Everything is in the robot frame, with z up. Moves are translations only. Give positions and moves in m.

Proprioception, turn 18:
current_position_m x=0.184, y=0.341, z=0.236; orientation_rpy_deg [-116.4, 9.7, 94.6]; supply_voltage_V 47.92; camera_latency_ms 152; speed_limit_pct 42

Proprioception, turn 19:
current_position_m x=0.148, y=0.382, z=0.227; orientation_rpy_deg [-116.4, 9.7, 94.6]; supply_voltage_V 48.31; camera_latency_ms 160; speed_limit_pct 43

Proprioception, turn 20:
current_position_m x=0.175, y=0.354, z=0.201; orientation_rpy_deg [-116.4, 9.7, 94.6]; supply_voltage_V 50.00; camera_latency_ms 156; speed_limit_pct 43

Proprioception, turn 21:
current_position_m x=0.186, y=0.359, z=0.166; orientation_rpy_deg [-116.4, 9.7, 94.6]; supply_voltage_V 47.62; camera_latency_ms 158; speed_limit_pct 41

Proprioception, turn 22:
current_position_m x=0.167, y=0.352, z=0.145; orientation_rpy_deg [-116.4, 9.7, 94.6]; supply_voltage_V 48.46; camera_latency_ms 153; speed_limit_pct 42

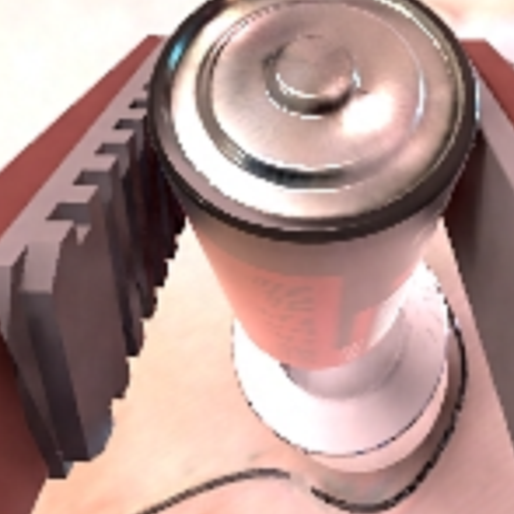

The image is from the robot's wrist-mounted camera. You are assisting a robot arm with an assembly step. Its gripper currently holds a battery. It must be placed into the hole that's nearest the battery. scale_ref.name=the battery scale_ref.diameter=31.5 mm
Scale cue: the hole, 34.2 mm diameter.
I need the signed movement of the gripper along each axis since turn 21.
x=-0.019, y=-0.007, z=-0.021

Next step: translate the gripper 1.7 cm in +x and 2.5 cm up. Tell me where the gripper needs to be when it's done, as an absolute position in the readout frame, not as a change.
x=0.184, y=0.352, z=0.170
